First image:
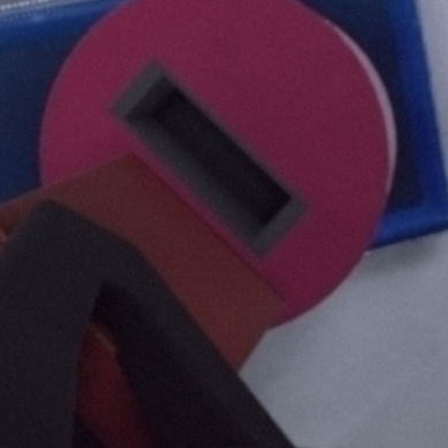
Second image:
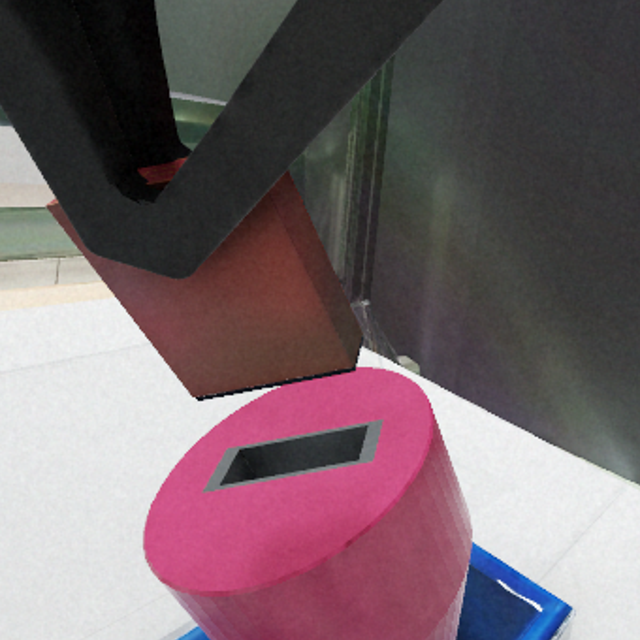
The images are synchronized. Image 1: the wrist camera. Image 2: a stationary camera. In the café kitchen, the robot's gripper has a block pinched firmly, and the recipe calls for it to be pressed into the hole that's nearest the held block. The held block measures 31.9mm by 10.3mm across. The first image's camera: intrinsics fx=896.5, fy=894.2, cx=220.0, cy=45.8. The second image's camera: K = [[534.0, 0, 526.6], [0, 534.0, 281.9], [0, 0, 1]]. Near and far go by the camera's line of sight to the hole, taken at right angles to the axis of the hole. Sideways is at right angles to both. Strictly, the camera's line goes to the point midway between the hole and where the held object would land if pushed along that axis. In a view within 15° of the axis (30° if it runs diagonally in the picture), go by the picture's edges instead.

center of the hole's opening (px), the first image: [206, 156]
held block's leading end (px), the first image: [188, 247]
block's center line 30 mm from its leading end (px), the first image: [108, 311]
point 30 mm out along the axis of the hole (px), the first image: [160, 172]
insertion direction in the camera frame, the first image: [0.22, 0.04, 0.98]
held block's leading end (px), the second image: [283, 369]
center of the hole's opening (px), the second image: [296, 454]
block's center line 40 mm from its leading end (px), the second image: [175, 188]
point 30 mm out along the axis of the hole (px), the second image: [240, 353]
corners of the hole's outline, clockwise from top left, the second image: [239, 449], [368, 425], [358, 460], [219, 486]
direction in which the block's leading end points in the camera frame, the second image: [0.17, 0.81, 0.57]
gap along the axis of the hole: 28 mm
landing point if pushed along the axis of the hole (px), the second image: [333, 465]
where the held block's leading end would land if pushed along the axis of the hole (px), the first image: [226, 219]
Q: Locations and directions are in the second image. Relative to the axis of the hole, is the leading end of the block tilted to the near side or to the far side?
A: far side
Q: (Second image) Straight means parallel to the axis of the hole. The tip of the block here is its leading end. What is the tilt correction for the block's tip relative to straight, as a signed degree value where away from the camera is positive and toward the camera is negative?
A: -5°
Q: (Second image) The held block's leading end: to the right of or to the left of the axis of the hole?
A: right
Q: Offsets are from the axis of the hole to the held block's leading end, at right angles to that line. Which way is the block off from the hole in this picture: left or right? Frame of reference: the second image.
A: right
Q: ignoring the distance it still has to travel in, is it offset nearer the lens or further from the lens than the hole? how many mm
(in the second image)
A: nearer the lens, 11 mm
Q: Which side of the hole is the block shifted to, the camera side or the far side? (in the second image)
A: The camera side, 11 mm.
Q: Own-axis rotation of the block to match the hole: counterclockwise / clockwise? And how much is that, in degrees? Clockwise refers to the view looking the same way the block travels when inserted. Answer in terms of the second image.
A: 0°
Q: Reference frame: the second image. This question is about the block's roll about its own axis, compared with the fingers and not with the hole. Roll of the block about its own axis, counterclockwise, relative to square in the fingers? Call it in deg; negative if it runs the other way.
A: 1
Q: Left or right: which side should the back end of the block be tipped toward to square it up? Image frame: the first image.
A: Right
